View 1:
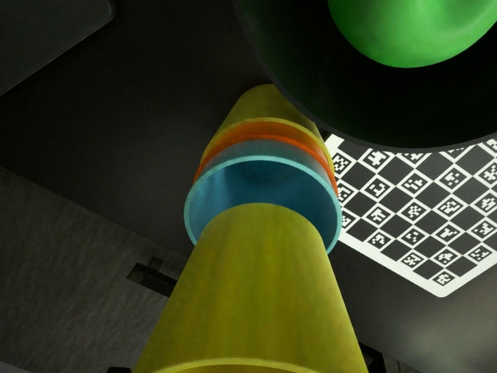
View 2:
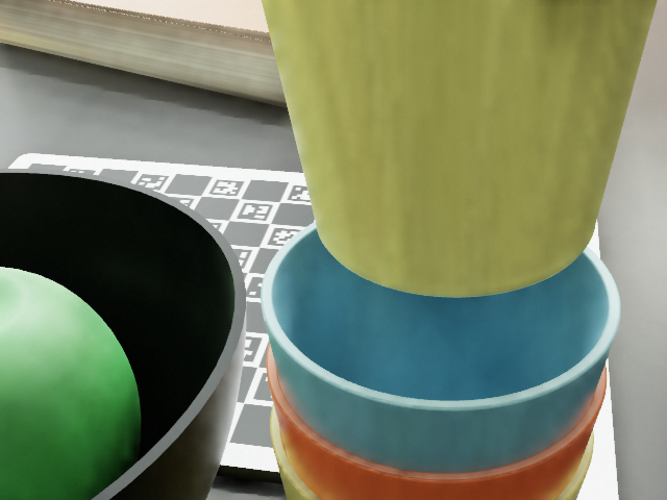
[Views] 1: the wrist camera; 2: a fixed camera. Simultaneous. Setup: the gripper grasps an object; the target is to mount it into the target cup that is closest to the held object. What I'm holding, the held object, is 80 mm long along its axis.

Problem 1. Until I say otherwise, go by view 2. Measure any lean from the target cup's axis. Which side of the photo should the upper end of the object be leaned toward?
The right.
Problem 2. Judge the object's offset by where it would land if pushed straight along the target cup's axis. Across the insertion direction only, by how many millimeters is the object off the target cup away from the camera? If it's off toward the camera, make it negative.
+1.9 mm
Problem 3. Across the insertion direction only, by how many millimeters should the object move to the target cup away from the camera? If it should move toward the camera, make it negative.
-1.9 mm
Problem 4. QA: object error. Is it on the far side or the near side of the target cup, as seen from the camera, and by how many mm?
Far side, 1.9 mm
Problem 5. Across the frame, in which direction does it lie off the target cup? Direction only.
right
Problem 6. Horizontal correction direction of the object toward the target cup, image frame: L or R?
L
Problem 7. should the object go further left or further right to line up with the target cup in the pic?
further left
